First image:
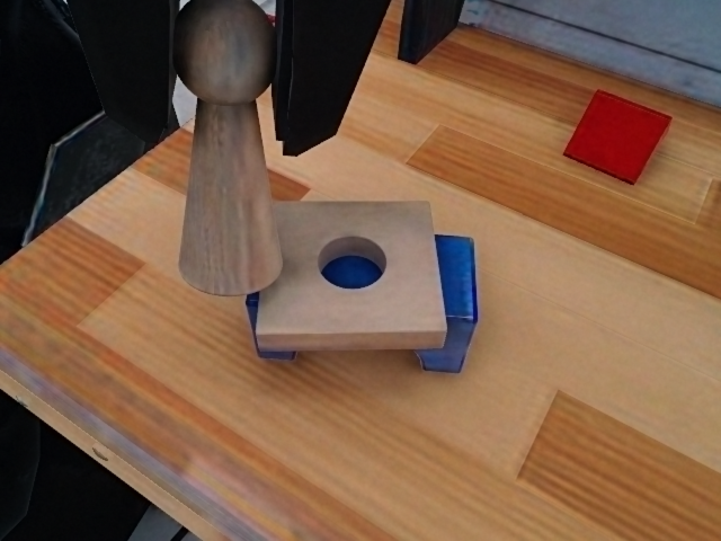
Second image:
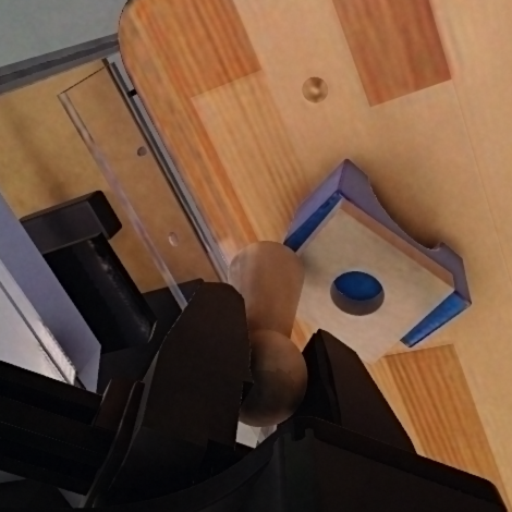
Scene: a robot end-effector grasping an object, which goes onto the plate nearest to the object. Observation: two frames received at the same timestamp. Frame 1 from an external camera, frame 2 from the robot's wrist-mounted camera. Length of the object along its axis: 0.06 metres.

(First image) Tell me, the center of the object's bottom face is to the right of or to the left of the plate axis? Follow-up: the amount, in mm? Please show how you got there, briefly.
Leading end at x=231, y=265, plate at x=350, y=260
Gap along the axis ≈ 8.0 mm
Pushed straight on, it lands at x=236, y=286
Its miss has a component of 116.6 px to the left
Scale that way ≈ 4.01 px/mm
Offset = 116.6 / 4.01 = 29.1 mm
Answer: left, 29.1 mm
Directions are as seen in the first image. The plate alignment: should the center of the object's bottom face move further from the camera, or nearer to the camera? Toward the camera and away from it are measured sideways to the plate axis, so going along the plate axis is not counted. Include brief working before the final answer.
The first image: leading end at x=231, y=265, plate at x=350, y=260
The second image: leading end at x=266, y=275, plate at x=356, y=293
Let g be the gap along the axis, d the offset away from the first image's camera, and s the offset to the right in the first image
s ≈ -29.1 mm
In the first image it looks -1.5 mm out along the axis: 0.63 g + 0.76 d + 0.11 s = -1.5
In the second image it looks -1.5 mm out along the axis: 0.59 g - 0.74 d + 0.33 s = -1.5
Solving: g = 8.1 mm, d = -4.5 mm
Answer: further
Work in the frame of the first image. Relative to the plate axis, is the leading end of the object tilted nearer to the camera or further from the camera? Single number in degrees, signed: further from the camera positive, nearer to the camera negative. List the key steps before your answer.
If it were straight, the object would be seen about 40° from end-on
It's seen about 53° from end-on
Its back end leans 53 - 40 = 13° further from the camera, so its leading end points nearer to the camera
Answer: -13
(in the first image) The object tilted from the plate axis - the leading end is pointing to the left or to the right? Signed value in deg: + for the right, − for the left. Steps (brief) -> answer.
Leading end at x=231, y=265
50 mm back along its center line: x=225, y=51
If it were straight, that would be at x=188, y=81
The difference has a component of 35.5 px to the right
At about 5.71 px/mm, that's 35.5 / 5.71 = 6.2 mm
Its back end leans asin(6.2 / 50) = 7° that way, so its leading end points to the left
Answer: -7
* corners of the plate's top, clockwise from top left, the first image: x=267, y=200, x=430, y=199, x=448, y=331, x=254, y=333
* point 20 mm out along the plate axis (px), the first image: x=351, y=205
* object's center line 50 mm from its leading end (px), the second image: x=262, y=376
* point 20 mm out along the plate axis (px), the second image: x=351, y=334
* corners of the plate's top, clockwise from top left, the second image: x=339, y=208, x=457, y=290, x=371, y=367, x=264, y=296
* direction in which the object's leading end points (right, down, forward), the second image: [-0.03, -0.30, 0.95]
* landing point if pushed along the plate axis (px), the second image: x=271, y=261
